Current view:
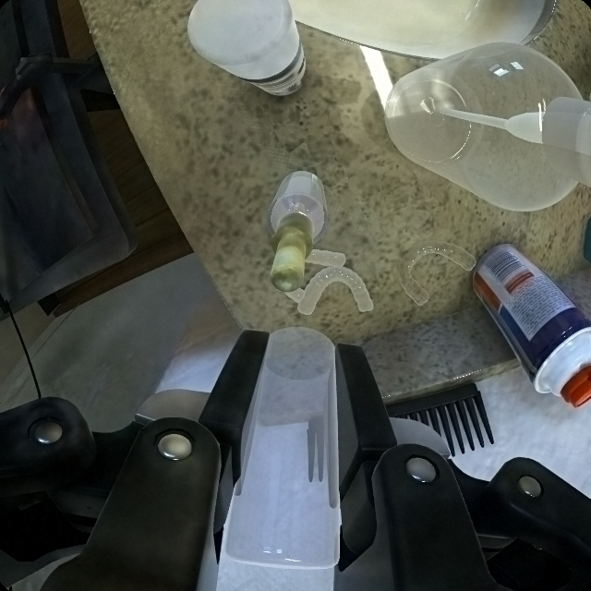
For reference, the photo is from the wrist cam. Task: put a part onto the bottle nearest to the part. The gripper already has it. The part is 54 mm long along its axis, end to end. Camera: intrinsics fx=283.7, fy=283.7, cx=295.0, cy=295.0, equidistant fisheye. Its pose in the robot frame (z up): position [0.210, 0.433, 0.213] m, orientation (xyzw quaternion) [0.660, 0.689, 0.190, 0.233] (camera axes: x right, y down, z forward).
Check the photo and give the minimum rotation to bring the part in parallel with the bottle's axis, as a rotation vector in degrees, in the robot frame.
[0, 2, 0]
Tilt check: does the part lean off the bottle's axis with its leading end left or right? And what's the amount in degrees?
0°
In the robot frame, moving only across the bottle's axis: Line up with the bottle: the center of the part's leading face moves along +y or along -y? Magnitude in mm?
-y, 6.3 mm
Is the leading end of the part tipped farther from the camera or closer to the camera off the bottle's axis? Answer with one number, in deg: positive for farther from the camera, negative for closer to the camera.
2
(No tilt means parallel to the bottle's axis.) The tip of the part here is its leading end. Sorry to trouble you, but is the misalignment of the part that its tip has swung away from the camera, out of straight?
Yes
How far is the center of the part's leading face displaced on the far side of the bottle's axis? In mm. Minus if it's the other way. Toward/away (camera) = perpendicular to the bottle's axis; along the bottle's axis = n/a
4.4
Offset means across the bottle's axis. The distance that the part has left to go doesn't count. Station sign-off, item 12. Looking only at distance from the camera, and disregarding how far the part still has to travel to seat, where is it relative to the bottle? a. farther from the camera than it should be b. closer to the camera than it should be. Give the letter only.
a
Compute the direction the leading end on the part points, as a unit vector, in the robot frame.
[0.04, -0.01, -1.00]
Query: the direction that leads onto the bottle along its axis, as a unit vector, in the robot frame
[0.00, 0.00, -1.00]
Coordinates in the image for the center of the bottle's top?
(286, 279)
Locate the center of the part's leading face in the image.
(298, 355)
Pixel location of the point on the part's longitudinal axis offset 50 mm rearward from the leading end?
(281, 545)
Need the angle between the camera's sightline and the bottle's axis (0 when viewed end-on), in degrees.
32°
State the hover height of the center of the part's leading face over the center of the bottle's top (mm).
31.4 mm
